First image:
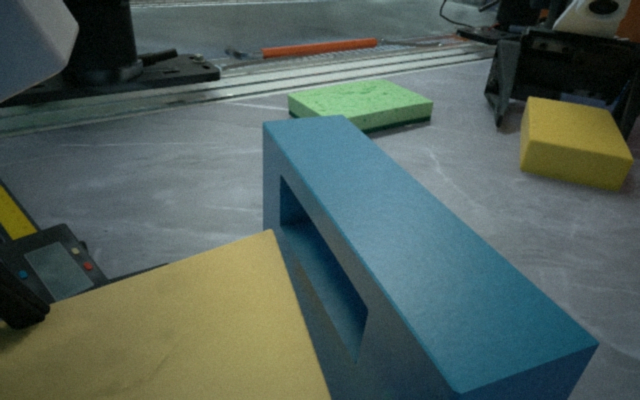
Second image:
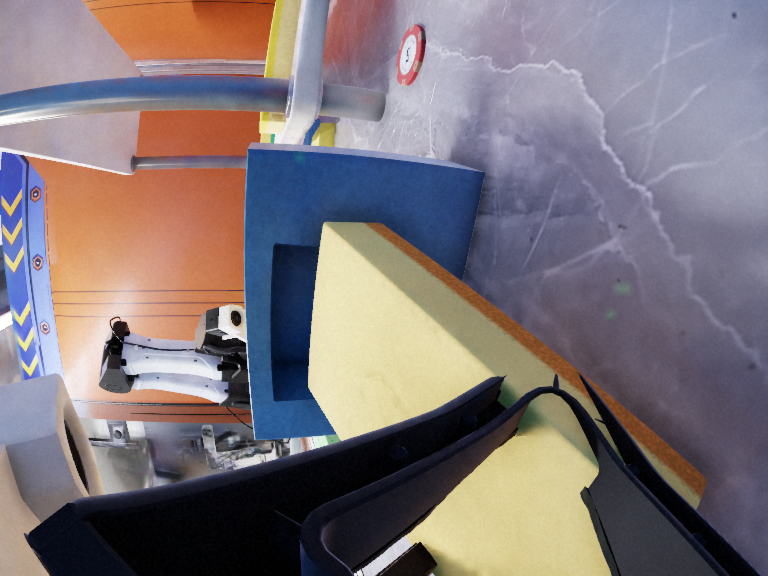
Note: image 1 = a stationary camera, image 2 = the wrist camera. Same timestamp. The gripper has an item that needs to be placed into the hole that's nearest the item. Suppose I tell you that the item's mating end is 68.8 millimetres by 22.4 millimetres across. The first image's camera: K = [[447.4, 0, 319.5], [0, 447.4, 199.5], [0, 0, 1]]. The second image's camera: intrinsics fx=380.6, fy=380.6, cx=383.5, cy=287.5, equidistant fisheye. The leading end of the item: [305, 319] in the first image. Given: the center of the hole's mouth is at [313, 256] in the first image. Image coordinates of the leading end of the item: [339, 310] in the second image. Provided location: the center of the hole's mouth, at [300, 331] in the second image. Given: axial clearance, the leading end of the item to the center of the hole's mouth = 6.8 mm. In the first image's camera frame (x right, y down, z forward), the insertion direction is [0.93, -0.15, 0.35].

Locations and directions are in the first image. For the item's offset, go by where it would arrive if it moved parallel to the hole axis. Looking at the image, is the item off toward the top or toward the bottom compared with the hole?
It's off toward the bottom of the image.
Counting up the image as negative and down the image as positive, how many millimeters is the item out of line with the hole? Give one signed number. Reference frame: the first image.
+18 mm
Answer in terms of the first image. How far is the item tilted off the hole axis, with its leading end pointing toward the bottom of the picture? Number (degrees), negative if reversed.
-6.7
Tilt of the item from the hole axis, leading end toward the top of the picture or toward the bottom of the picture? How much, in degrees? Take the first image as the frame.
Up, 6.7°
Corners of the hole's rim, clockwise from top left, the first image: [280, 172], [368, 306], [358, 369], [279, 224]
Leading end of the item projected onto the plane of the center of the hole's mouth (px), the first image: [326, 314]
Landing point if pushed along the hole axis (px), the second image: [336, 301]
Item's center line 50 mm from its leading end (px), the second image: [420, 407]
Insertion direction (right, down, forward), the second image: [-0.30, -0.42, 0.86]
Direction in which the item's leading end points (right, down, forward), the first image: [0.94, -0.31, 0.13]
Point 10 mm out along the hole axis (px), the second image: [303, 346]
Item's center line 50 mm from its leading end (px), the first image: [139, 381]
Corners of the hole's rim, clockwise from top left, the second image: [271, 244], [338, 245], [325, 398], [272, 401]
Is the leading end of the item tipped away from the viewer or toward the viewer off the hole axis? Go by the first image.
Toward
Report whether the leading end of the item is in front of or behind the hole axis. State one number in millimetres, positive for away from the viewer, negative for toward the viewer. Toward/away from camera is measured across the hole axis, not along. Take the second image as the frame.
-8
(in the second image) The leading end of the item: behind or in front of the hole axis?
In front
